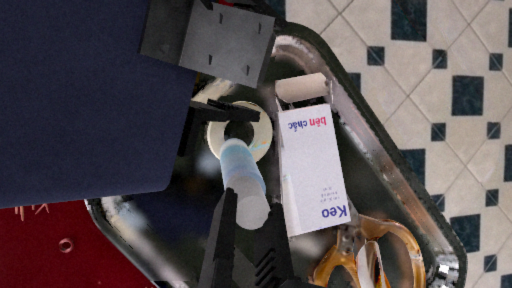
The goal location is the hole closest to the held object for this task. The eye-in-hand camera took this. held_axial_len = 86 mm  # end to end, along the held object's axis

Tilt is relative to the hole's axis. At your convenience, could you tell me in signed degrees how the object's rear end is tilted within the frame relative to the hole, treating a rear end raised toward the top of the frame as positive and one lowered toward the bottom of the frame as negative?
-13°
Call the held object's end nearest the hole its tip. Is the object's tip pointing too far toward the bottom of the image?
No
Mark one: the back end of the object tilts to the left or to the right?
left
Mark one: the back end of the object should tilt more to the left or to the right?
right
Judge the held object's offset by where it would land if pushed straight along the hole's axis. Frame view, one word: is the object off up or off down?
down
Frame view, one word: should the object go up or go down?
up
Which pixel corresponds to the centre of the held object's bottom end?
[234, 152]
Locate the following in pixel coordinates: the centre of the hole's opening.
[241, 134]
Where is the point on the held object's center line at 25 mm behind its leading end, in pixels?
[237, 164]
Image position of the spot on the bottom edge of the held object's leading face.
[233, 166]
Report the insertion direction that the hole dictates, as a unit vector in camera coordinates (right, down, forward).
[-0.25, -0.05, 0.97]
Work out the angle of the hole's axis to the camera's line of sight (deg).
12
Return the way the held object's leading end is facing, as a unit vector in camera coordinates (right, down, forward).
[-0.16, -0.28, 0.94]
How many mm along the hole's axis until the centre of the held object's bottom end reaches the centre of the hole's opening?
Can't tell exactly from nearly end-on: probably 0 to 16 mm. A look from the side would help.
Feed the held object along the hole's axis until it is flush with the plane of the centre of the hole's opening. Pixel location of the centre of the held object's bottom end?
[232, 151]
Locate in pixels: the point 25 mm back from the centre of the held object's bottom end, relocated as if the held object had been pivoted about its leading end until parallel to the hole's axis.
[241, 155]
